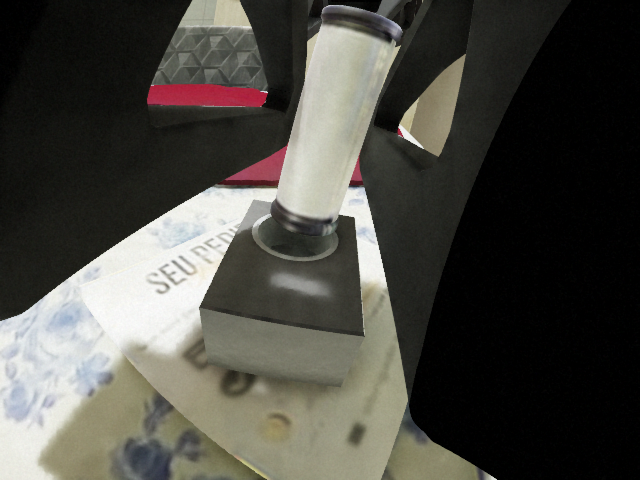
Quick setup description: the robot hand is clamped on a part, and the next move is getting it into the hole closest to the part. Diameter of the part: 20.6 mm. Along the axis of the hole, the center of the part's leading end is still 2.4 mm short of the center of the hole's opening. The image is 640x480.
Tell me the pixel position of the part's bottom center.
(303, 218)

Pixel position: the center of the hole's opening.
(295, 233)

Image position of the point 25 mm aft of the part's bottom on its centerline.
(326, 139)

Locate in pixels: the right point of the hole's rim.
(332, 239)

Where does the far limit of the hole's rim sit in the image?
(298, 215)

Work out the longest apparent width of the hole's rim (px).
76

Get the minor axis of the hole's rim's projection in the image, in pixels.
41

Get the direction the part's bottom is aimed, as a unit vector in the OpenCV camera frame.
[-0.27, 0.82, 0.50]

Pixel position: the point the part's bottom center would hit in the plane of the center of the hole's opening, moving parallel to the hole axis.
(302, 225)

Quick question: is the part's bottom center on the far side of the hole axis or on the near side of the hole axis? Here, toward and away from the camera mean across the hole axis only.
far side

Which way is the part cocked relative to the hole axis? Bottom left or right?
left

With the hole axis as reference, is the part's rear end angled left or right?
right

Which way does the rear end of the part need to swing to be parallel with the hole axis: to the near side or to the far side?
near side

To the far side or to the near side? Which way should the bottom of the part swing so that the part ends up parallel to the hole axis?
far side

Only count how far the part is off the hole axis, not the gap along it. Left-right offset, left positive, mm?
-1.6 mm

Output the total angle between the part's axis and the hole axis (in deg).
5.8
